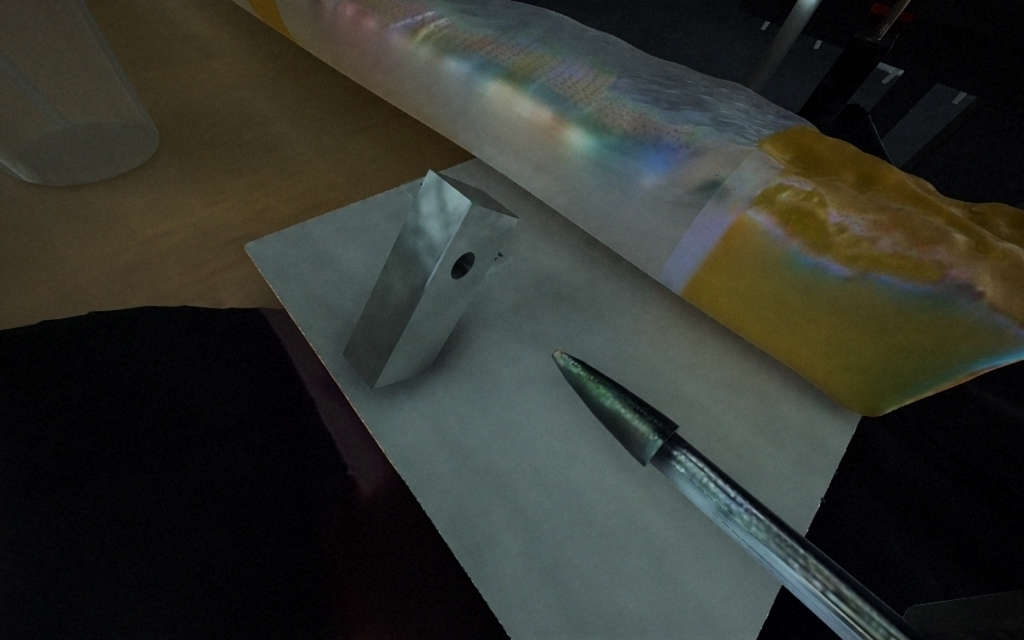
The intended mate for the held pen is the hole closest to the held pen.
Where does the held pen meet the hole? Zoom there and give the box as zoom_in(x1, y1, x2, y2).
zoom_in(380, 200, 690, 510)
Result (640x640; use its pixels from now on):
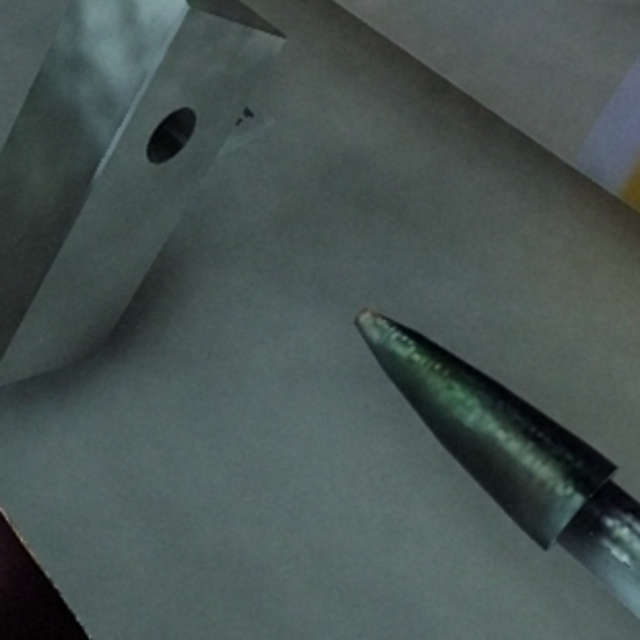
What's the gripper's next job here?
Tilt the held pen's tail end 13° away from the camera, pivoting on its leading end. Move the held pen 1.2 mm up in the image and 1.5 mm towards the camera. Then slide it straight in.
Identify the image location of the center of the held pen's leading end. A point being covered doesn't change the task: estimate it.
(361, 316)
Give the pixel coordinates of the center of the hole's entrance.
(171, 136)
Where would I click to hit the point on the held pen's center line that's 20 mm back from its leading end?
(504, 438)
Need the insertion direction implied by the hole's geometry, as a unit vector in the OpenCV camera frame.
[-0.71, -0.63, 0.33]
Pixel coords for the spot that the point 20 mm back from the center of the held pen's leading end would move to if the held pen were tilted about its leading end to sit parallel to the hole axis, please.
(505, 443)
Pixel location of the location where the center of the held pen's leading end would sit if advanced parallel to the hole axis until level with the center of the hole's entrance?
(170, 147)
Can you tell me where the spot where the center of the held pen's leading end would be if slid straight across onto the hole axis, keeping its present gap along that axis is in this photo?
(366, 306)
